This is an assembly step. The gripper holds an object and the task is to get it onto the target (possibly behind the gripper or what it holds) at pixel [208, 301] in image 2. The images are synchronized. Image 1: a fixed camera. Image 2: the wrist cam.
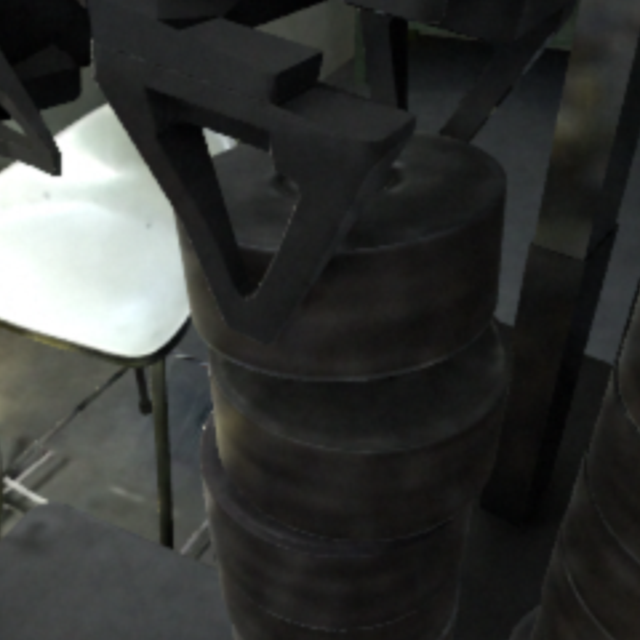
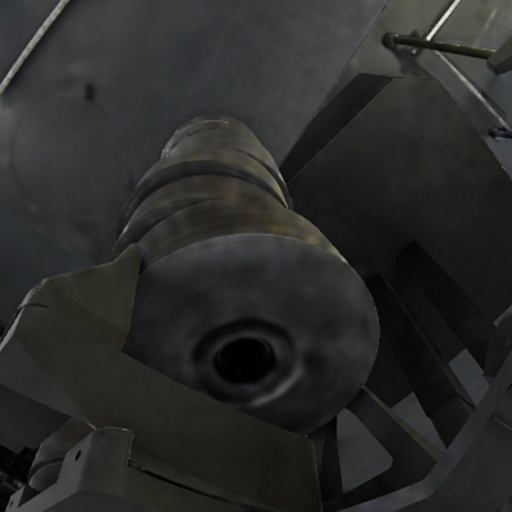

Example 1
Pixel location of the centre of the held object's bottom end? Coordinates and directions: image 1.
[341, 295]
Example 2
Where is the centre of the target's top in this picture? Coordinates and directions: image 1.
[358, 340]
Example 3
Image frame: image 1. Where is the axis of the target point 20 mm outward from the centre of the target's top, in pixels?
[359, 289]
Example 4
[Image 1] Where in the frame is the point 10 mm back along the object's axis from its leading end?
[340, 267]
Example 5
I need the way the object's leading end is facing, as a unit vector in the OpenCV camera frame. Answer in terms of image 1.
[0.08, 0.85, 0.53]
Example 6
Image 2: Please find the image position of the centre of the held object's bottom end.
[232, 307]
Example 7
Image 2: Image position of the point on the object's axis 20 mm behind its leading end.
[238, 333]
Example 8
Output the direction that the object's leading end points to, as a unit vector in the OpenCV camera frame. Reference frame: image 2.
[-0.14, -0.15, 0.98]
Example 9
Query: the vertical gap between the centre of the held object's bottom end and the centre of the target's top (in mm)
11.0
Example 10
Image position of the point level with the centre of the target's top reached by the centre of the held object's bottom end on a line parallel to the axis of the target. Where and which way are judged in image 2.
[232, 294]
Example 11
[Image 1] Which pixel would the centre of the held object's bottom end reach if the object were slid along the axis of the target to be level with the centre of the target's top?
[340, 322]
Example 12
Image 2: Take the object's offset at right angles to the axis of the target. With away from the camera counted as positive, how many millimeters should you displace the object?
4.2 mm
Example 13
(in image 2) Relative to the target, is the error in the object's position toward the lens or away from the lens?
Toward the lens
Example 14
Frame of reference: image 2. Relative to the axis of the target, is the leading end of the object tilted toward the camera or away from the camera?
Away
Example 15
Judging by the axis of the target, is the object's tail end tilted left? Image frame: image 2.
No
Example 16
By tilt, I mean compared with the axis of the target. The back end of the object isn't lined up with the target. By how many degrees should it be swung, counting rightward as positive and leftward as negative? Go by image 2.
-6°
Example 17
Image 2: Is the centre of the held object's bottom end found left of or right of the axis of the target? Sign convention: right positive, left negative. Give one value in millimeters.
10.4
